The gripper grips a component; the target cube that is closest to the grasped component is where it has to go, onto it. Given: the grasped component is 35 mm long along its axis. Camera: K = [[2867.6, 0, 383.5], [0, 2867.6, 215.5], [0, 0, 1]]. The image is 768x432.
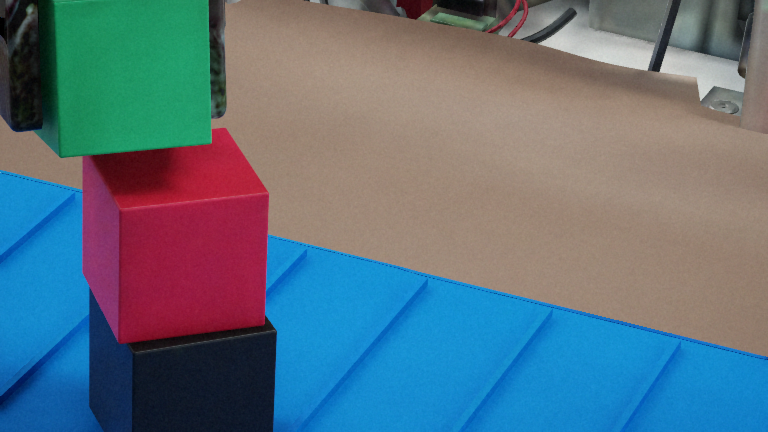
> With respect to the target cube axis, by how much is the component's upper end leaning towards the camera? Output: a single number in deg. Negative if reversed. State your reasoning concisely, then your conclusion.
If it were straight, the component would be seen about 64° from end-on
It's seen about 76° from end-on
Its upper end leans 76 - 64 = 12° further from the camera, so its lower end points nearer to the camera
Final answer: -12
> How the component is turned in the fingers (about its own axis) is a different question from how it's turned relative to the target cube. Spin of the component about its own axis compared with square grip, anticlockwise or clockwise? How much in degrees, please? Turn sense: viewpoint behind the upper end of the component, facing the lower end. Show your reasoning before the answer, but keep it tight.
Across its lower end, its midline runs from (41, 140) to (190, 127)
Square in the fingers, that would run from (41, 140) to (190, 127)
So it's rolled about 0°
Final answer: 0 deg
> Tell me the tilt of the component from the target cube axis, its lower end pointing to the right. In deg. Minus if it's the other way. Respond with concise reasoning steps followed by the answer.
Lower end at (116, 133)
30 mm back along its center line: (112, 5)
If it were straight, that would be at (117, 13)
The difference has a component of 5.6 px to the left
At about 4.46 px/mm, that's 5.6 / 4.46 = 1.3 mm
Its upper end leans asin(1.3 / 30) = 2° that way, so its lower end points to the right
Final answer: 2
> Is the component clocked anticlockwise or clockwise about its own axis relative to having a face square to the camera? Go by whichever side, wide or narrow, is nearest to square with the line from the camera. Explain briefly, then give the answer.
Across its lower end, its midline runs from (41, 140) to (190, 127)
Square to the camera, that would run from (39, 136) to (193, 131)
So it's rolled about 14° anticlockwise
Final answer: anticlockwise
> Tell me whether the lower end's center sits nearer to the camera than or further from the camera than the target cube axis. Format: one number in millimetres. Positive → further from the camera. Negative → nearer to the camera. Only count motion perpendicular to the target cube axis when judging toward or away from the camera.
-1.2
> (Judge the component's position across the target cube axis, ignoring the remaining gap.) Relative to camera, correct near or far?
Far
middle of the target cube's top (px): (174, 166)
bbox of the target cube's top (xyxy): [81, 126, 270, 209]
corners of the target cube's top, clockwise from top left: (81, 141), (226, 126), (270, 192), (119, 209)
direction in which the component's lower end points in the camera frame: [0.01, 0.96, 0.27]
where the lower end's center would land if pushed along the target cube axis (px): (116, 168)
